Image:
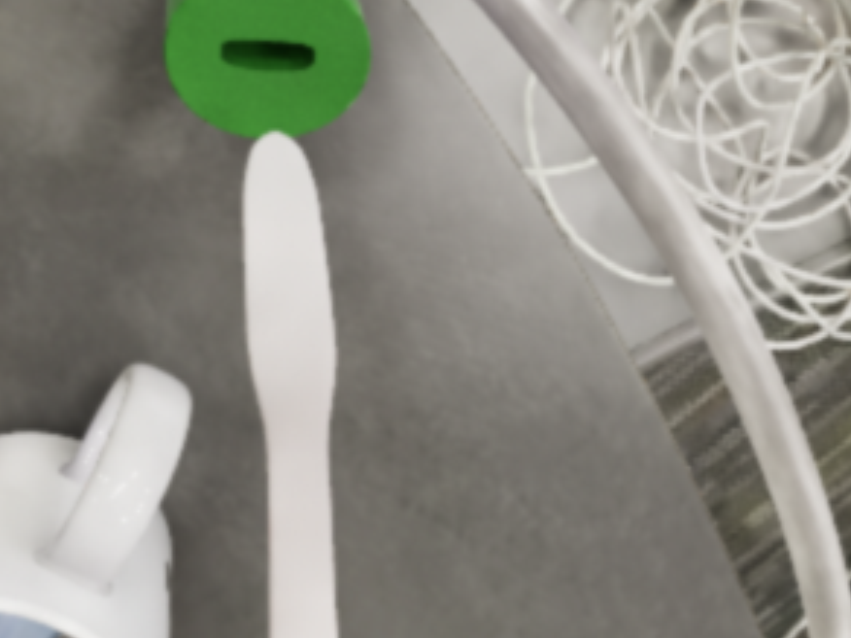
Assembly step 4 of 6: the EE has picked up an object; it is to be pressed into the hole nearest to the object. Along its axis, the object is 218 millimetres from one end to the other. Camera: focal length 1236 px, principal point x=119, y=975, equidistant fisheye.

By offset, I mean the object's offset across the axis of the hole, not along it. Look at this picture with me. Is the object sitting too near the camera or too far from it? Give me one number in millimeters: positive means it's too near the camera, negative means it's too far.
-4.3 mm
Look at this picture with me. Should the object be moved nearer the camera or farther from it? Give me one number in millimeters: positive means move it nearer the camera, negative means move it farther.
+4.3 mm
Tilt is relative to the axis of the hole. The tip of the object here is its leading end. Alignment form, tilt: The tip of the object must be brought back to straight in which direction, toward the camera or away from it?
The tip must be brought back 10° away from the camera.
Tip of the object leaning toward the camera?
Yes
